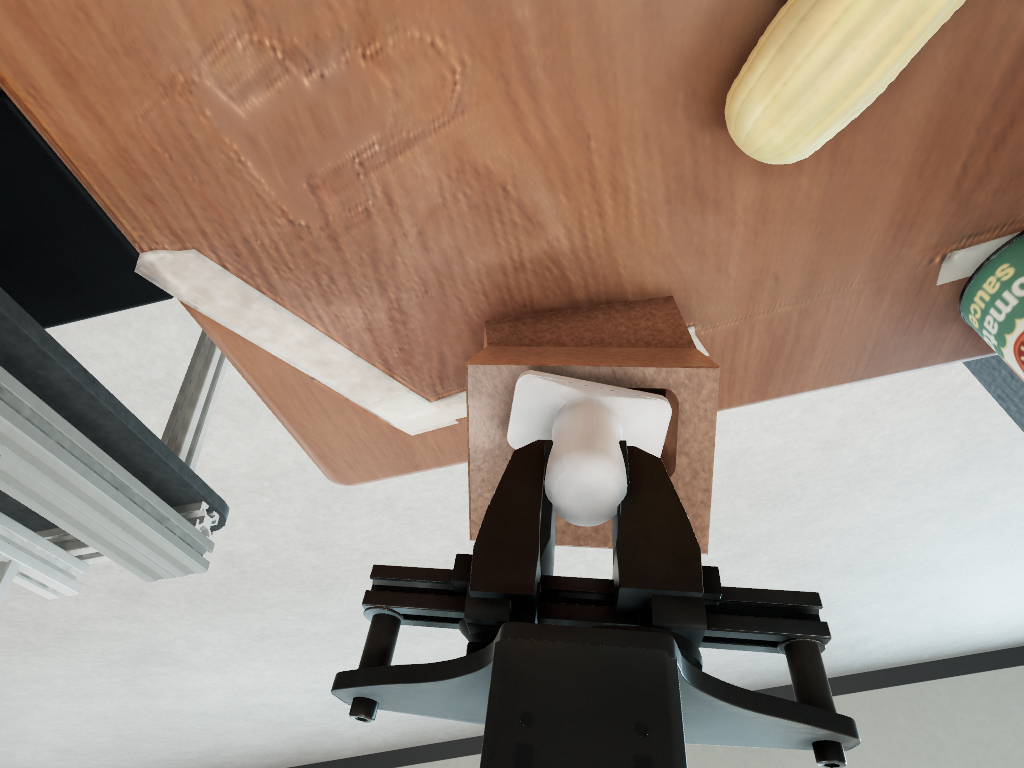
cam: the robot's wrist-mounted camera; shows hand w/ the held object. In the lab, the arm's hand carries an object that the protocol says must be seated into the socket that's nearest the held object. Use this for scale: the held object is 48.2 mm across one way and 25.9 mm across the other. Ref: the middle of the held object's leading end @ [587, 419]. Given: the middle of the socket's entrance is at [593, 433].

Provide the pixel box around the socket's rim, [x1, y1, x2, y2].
[511, 385, 679, 481]
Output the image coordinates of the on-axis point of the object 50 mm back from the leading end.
[585, 492]
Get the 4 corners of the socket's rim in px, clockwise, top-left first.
[511, 385], [679, 388], [674, 481], [512, 475]
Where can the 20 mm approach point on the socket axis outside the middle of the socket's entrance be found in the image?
[593, 453]
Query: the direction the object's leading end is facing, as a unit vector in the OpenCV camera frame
[0.13, -0.28, 0.95]
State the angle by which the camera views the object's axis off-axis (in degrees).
20°
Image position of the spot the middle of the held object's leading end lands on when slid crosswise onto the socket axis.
[593, 435]
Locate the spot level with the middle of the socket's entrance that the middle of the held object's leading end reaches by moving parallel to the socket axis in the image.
[587, 418]
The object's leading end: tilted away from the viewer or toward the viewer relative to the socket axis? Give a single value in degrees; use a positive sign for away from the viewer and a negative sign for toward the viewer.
-5
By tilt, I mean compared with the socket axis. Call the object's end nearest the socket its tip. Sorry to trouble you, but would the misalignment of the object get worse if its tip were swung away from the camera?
No
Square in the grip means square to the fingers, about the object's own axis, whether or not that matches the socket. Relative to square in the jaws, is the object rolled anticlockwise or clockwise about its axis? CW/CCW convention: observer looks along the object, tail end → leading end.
Clockwise
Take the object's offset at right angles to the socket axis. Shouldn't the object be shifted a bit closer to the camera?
No
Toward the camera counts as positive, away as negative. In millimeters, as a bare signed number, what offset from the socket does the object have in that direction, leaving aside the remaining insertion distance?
5.2
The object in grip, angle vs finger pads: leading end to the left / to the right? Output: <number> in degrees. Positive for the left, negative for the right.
-1
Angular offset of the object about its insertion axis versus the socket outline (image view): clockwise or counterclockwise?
clockwise
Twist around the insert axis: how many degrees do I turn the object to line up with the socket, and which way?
10°, counterclockwise
